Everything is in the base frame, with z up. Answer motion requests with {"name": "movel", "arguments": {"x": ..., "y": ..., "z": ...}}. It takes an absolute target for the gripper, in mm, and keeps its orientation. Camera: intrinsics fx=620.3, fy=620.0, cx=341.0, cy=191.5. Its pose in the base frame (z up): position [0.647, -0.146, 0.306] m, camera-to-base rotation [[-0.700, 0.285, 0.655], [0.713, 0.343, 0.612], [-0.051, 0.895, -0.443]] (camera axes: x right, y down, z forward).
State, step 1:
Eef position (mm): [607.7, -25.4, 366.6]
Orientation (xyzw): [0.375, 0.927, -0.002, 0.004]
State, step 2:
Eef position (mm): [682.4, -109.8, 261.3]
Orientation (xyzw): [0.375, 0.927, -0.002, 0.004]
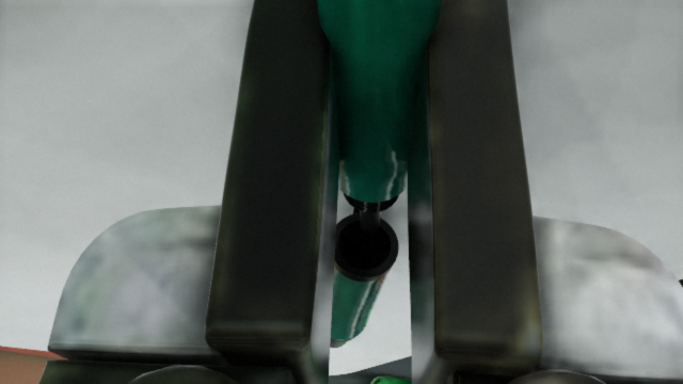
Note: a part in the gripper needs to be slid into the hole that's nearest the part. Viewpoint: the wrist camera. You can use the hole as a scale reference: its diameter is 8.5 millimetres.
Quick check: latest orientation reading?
[0.375, 0.927, -0.002, 0.004]
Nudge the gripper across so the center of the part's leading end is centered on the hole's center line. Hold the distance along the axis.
{"name": "movel", "arguments": {"x": 682.7, "y": -110.4, "z": 264.6}}
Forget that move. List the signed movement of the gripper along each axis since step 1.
[74.7, -84.4, -105.3]
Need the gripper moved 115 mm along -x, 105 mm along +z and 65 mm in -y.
{"name": "movel", "arguments": {"x": 567.4, "y": -174.8, "z": 366.3}}
